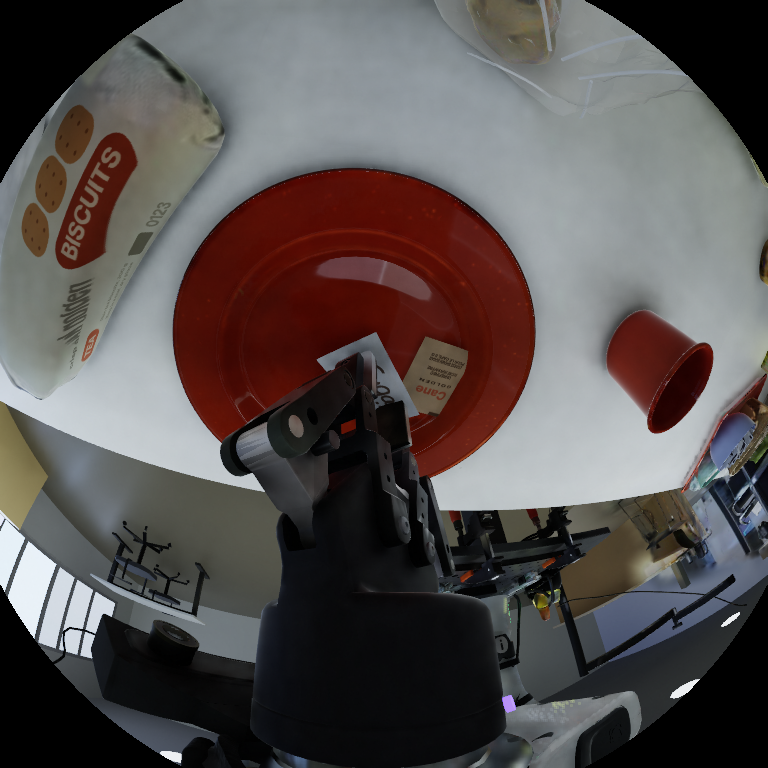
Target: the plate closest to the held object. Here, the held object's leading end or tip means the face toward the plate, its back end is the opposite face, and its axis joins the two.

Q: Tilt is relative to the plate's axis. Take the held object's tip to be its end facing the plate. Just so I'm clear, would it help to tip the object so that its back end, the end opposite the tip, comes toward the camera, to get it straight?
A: Yes
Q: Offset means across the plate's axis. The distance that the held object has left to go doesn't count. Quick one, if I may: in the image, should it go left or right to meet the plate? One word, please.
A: left
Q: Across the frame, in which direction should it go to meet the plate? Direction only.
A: left
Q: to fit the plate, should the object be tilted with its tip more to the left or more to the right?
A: left
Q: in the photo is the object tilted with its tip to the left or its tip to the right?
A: right
